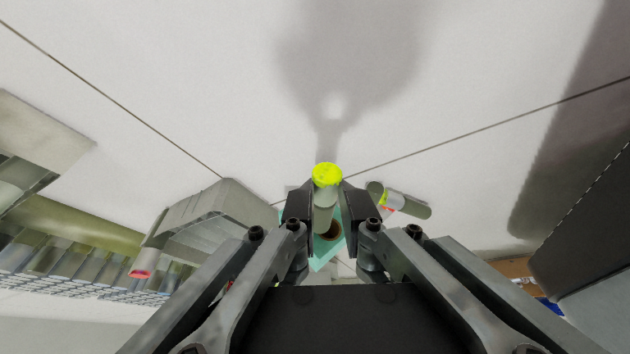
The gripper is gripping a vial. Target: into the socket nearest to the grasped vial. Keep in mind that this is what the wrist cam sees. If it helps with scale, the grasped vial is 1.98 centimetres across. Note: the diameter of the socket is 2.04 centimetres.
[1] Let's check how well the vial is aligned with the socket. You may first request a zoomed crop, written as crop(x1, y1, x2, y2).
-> crop(280, 160, 380, 260)
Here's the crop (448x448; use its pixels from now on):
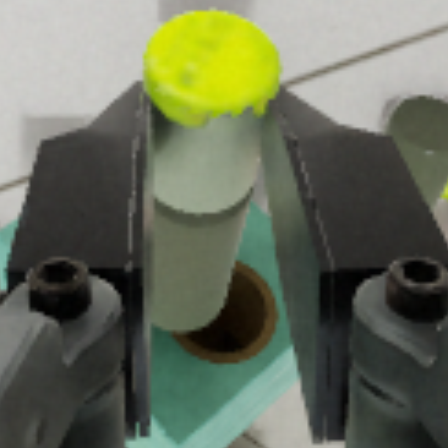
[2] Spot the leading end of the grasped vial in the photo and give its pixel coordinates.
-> [178, 289]
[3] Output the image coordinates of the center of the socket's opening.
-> [220, 308]
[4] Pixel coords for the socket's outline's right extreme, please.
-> [266, 320]
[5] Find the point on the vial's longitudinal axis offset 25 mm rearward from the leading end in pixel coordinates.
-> [186, 234]
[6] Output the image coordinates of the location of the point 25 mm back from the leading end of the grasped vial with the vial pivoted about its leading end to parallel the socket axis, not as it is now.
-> [190, 226]
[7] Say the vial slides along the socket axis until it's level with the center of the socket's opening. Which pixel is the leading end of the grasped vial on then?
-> [174, 312]
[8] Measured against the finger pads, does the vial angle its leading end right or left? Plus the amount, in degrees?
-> 4° left
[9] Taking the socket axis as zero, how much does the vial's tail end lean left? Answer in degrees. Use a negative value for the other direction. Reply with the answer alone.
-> 1
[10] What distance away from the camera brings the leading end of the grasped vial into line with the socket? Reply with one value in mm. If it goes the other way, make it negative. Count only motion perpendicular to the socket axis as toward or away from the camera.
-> 3.7
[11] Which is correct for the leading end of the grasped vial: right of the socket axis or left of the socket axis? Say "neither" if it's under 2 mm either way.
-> Left
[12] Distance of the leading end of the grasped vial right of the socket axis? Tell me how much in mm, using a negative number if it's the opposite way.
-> -9.6
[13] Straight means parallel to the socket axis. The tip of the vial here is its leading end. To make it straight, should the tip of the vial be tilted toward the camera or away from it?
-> The tip should be tilted 4° toward the camera.
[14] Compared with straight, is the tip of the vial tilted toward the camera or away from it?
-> The tip is tilted 4° away from the camera.
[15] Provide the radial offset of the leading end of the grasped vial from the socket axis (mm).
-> 10.3
